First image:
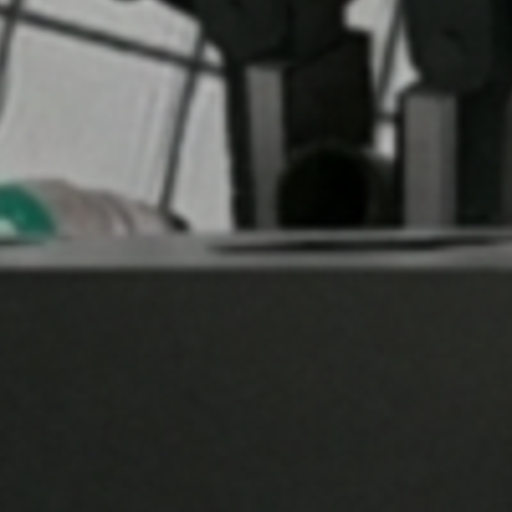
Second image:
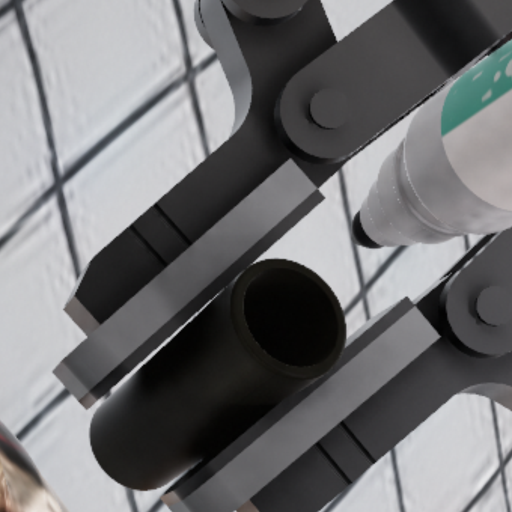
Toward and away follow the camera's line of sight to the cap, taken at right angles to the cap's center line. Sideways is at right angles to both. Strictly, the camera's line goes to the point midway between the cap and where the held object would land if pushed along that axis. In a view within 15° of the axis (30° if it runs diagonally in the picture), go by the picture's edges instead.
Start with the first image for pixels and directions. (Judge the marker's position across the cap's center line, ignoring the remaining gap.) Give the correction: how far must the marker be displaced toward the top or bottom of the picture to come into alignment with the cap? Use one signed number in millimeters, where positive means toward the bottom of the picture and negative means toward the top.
-6.9 mm

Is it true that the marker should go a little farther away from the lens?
No

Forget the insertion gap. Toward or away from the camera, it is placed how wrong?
Too far away from the camera

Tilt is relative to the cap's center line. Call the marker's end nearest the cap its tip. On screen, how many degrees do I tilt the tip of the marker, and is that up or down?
10°, down
